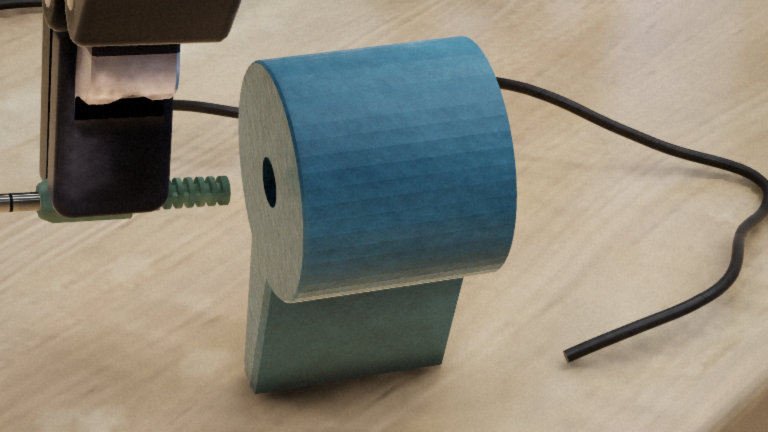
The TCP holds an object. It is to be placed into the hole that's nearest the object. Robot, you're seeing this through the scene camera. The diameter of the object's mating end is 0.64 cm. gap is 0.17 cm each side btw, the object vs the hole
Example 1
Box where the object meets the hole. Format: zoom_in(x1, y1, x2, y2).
zoom_in(160, 90, 330, 260)
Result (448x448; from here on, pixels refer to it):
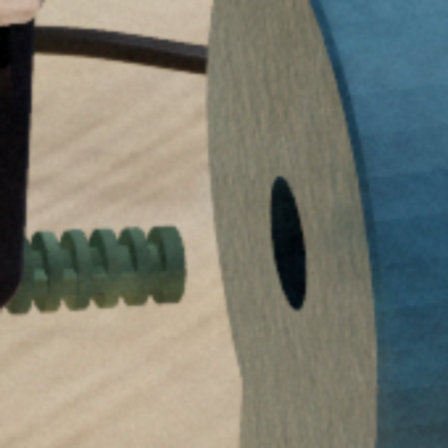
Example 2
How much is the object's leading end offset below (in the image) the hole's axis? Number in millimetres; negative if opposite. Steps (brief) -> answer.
Leading end at [176, 264], hole at [288, 243]
Gap along the axis ≈ 8.6 mm
Pushed straight in, it lands at [290, 248]
Its miss has a component of 5.6 px down in the image
Scale that way ≈ 13.69 px/mm
Offset = 5.6 / 13.69 = 0.4 mm
Final answer: 0.4
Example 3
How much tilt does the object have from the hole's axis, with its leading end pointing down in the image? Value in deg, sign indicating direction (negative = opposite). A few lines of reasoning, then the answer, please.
Leading end at [176, 264]
10 mm back along its center line: [42, 271]
If it were straight, that would be at [41, 282]
The difference has a component of 10.3 px up in the image
At about 13.86 px/mm, that's 10.3 / 13.86 = 0.7 mm
Its rear end leans asin(0.7 / 10) = 4° that way, so its leading end points down in the image
Final answer: 4
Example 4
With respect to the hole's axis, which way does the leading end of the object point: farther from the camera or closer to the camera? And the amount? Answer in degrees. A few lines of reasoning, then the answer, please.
If it were straight, the object would be seen about 77° from end-on
It's seen about 75° from end-on
Its rear end leans 77 - 75 = 2° closer to the camera, so its leading end points farther from the camera
Final answer: farther, 2°
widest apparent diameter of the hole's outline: 136 px
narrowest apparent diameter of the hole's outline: 32 px
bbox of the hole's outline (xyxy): [270, 176, 306, 310]
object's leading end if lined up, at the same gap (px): [174, 258]
